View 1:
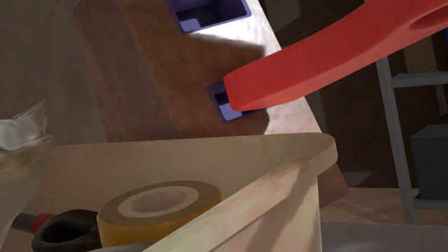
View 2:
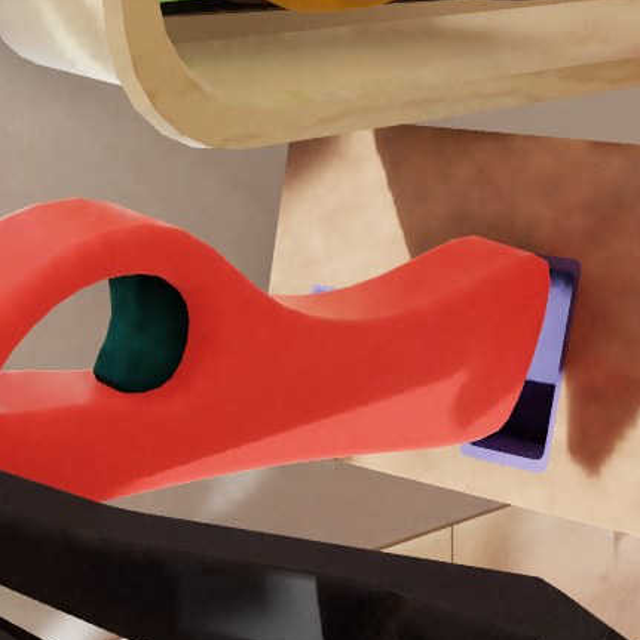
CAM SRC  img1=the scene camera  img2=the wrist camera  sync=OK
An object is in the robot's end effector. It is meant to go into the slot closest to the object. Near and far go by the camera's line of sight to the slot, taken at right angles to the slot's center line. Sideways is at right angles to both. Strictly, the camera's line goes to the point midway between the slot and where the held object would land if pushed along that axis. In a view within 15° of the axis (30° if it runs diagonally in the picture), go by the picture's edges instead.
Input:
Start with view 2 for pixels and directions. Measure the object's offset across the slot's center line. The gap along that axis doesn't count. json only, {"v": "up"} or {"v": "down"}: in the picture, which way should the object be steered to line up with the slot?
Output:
{"v": "down"}

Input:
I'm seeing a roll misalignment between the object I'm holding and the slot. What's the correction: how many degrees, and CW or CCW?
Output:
8° CCW

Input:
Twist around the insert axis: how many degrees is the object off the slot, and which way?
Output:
8°, clockwise

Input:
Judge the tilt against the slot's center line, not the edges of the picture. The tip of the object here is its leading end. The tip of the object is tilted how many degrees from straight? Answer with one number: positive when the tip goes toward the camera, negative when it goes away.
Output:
+5°

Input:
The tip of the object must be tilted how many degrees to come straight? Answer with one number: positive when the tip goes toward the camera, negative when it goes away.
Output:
-5°
